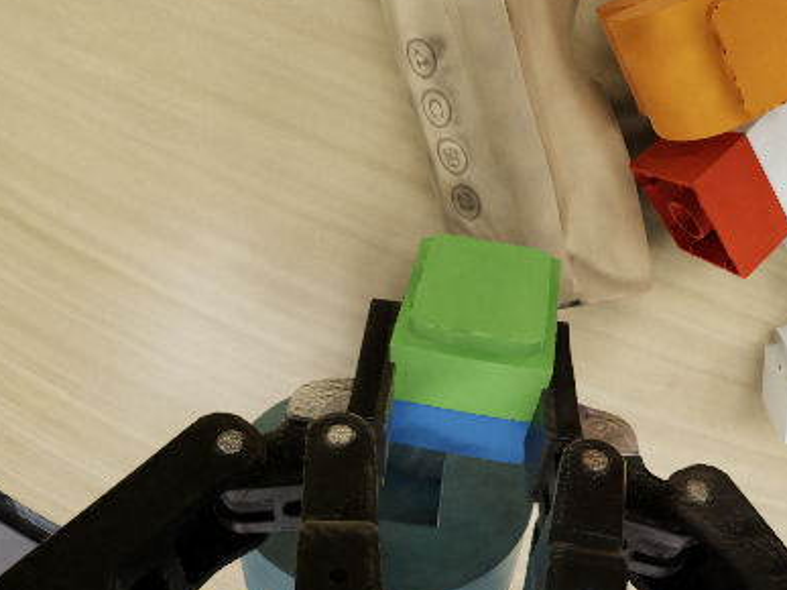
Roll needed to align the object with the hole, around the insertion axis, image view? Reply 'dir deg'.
ccw 5
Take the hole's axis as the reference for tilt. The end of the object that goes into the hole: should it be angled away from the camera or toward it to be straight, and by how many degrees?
Toward the camera, 16°
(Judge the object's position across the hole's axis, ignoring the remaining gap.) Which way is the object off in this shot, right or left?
It's off to the right.
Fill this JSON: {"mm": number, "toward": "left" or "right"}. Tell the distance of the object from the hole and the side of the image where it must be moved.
{"mm": 19.3, "toward": "left"}
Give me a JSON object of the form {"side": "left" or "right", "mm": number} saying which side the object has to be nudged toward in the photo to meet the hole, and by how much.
{"side": "left", "mm": 19.3}
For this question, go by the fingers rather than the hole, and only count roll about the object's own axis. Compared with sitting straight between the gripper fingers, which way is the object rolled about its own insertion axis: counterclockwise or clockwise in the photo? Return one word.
clockwise
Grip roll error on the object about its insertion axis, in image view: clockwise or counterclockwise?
clockwise
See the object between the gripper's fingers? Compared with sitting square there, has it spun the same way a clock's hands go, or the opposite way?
It has spun the same way as a clock's hands, by 5°.
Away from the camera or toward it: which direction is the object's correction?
Toward the camera.
